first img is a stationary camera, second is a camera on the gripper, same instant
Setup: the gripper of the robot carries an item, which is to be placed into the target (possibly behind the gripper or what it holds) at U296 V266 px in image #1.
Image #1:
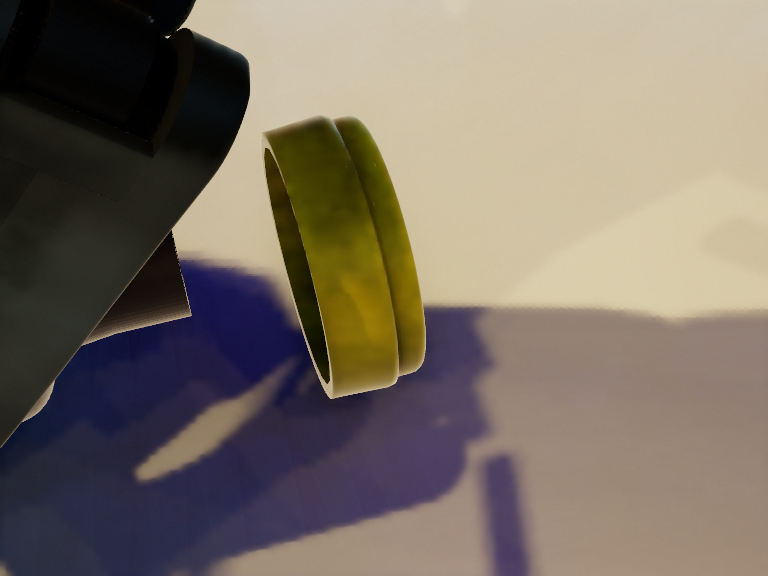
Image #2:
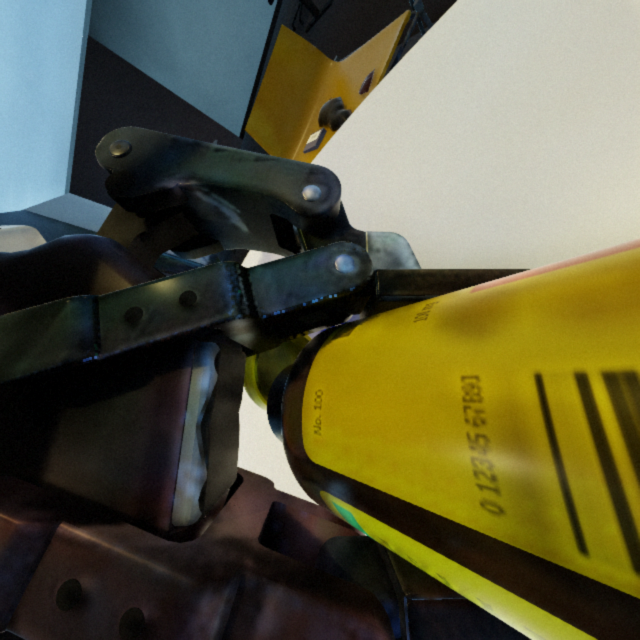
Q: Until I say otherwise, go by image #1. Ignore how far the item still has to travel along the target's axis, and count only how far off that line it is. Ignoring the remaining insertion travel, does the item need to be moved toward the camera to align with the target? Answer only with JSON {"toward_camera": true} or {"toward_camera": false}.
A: {"toward_camera": true}
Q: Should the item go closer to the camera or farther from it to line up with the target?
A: Closer
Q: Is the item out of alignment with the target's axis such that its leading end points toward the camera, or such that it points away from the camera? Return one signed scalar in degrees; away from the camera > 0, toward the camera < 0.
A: -1
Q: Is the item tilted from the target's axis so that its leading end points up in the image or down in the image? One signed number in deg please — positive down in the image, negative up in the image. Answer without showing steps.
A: 1
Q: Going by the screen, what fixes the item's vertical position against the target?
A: Bring it lower
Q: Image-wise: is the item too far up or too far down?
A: Too far up
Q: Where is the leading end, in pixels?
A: (167, 214)
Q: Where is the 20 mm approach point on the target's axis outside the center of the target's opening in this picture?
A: (158, 302)
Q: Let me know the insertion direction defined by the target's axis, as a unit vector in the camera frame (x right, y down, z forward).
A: [0.96, -0.25, 0.15]
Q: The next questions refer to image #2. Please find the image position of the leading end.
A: (303, 402)
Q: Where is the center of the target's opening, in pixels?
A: (292, 368)
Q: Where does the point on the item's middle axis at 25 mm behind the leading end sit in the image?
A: (351, 407)
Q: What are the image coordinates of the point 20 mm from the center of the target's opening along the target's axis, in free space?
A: (319, 364)
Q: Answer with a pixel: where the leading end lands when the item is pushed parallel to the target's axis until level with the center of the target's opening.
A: (282, 401)
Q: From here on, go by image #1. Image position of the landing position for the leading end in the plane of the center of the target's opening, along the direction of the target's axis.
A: (270, 188)
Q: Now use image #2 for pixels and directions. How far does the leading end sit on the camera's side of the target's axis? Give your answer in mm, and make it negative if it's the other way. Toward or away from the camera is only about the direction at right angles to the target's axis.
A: 5.2
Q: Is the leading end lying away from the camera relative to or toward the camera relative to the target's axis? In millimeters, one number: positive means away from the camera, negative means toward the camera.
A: -5.2
